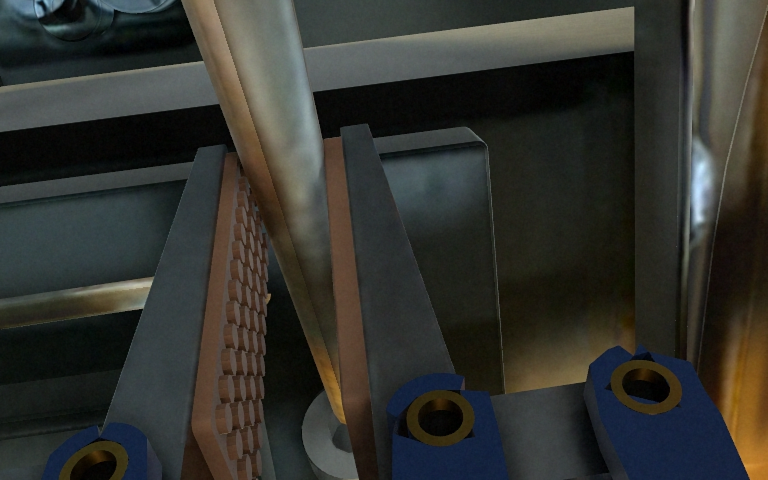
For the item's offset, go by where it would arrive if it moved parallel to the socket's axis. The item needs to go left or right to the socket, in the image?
Left
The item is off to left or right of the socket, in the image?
Right
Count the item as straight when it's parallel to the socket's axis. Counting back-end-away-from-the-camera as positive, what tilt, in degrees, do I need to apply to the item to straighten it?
3 degrees
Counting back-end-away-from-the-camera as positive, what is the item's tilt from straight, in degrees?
-3 degrees
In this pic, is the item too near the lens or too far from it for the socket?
Too far
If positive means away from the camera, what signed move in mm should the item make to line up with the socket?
-4 mm
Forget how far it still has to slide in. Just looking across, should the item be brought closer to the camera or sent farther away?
closer
